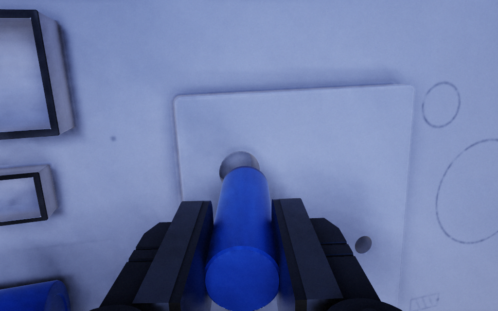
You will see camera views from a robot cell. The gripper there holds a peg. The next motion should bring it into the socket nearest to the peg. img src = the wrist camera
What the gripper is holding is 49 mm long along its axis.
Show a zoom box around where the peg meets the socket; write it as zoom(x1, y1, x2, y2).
zoom(130, 91, 350, 311)
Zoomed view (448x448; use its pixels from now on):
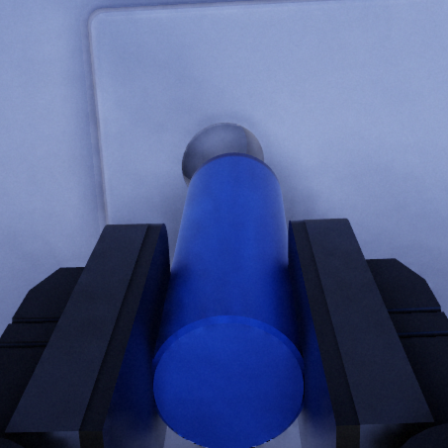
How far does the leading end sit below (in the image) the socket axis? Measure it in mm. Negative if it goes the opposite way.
-0.4
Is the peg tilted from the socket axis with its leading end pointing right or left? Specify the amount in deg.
Right, 14 degrees
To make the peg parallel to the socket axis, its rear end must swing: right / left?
Right
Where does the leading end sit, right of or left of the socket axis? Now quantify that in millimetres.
Left, 2.9 mm
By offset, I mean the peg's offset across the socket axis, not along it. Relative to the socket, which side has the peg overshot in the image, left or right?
Left
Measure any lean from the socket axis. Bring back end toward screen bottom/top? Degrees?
Toward screen top, 4°
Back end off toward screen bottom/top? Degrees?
Toward screen bottom, 4°
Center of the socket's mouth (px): (223, 164)
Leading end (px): (234, 196)
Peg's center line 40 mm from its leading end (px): (231, 333)
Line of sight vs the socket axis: 20 degrees
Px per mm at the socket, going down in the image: 4.8
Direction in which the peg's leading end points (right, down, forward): [0.00, -0.29, 0.96]
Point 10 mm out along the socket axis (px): (235, 178)
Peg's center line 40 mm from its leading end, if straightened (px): (316, 305)
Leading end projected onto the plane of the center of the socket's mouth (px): (209, 163)
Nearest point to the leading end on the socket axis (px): (251, 197)
